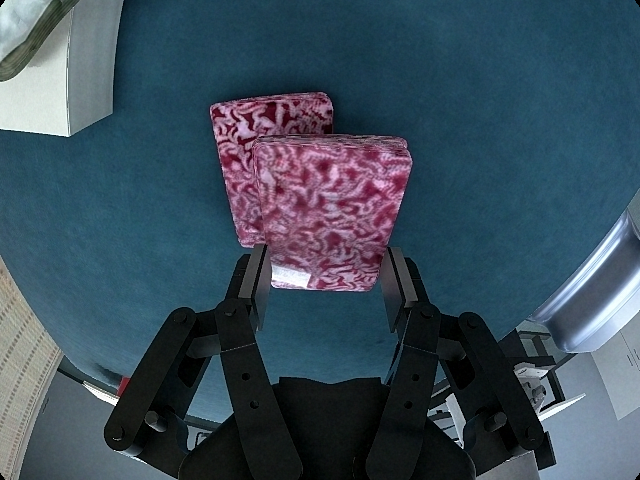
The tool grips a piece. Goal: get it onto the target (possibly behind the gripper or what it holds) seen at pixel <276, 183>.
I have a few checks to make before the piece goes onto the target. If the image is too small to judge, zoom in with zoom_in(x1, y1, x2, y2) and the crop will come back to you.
zoom_in(150, 10, 520, 380)
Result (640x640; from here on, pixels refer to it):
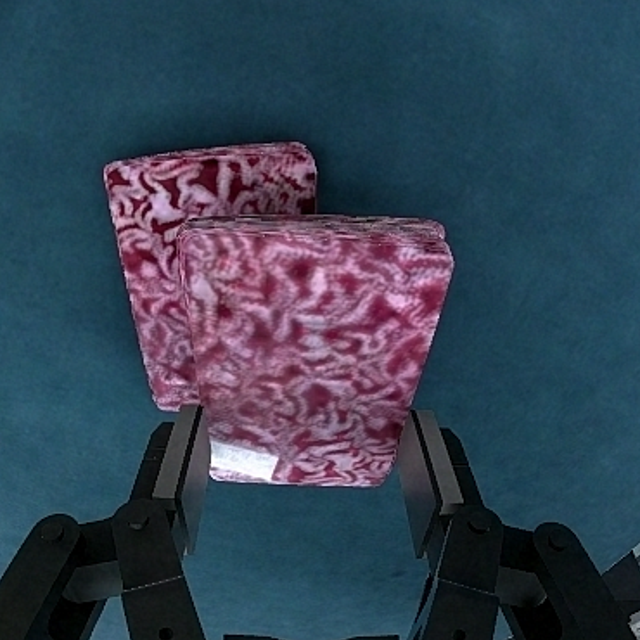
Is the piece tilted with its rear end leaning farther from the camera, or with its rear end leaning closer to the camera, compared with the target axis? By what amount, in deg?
farther, 6.9 degrees
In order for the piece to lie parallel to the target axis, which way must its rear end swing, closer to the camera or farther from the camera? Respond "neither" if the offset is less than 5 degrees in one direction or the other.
closer
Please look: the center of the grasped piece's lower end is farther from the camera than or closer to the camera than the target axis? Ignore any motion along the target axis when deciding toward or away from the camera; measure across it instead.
farther
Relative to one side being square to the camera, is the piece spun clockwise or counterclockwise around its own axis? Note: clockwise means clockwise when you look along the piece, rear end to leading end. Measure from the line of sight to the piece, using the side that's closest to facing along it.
clockwise
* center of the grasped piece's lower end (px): (308, 370)
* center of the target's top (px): (219, 300)
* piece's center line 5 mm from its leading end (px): (309, 383)
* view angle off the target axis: 28.7 degrees
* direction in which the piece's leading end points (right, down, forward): [0.01, -0.72, 0.69]
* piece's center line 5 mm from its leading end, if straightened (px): (309, 381)
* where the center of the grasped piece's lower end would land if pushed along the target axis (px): (307, 324)
